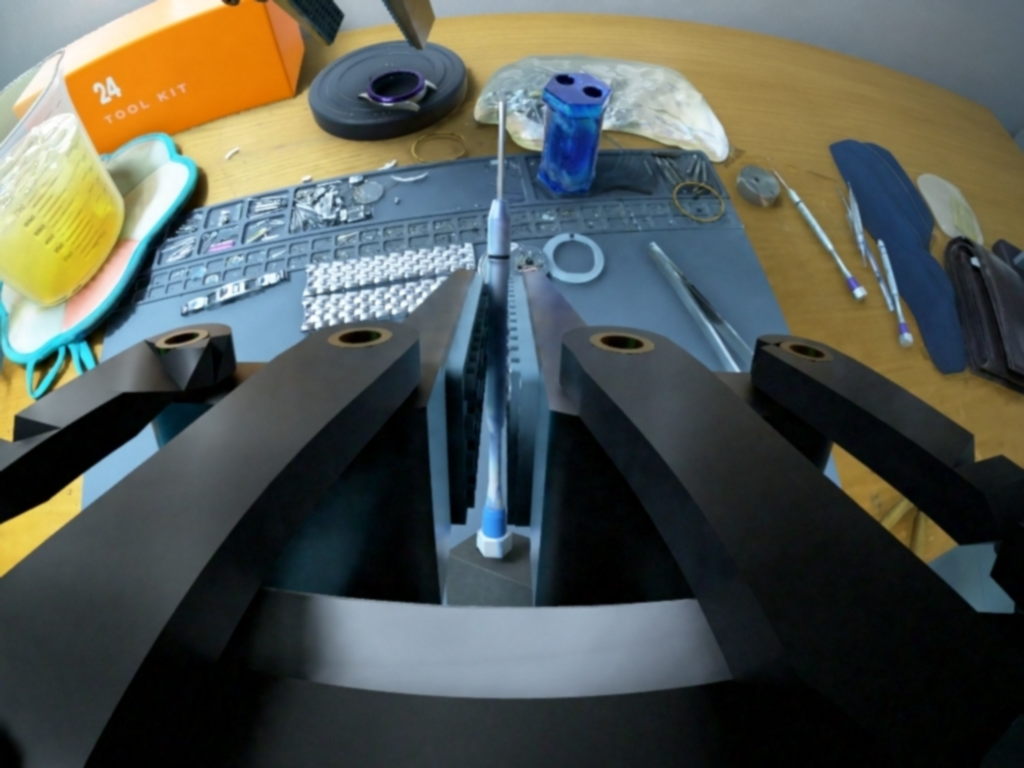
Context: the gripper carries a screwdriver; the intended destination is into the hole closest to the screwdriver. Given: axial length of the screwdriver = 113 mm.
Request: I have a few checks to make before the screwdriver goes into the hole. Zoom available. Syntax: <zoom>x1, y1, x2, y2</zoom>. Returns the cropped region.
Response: <zoom>410, 400, 630, 620</zoom>
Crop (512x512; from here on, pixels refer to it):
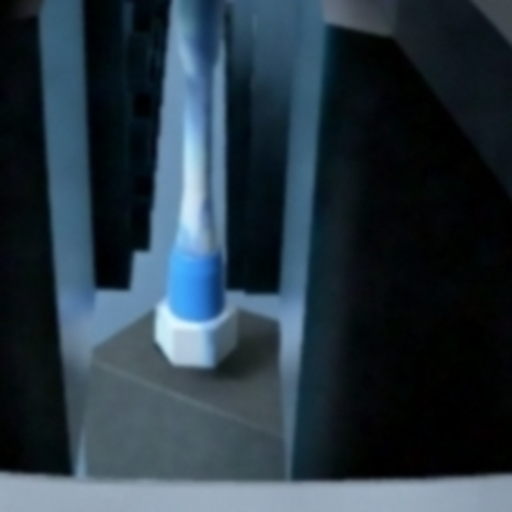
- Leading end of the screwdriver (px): (196, 345)
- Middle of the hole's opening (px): (194, 346)
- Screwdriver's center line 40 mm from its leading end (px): (200, 39)
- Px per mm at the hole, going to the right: 7.9
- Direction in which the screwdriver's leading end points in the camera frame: [-0.03, 0.94, 0.33]
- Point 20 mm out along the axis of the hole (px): (196, 204)
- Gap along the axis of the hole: 4.3 mm
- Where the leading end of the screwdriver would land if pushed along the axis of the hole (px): (195, 375)
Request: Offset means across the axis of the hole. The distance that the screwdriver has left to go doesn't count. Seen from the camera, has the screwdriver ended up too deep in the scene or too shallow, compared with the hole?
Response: Too shallow
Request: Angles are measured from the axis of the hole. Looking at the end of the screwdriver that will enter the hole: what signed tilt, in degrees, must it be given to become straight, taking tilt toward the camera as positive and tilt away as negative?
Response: 8°
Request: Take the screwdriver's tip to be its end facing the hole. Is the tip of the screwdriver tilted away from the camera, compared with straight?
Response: Yes
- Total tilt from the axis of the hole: 8°
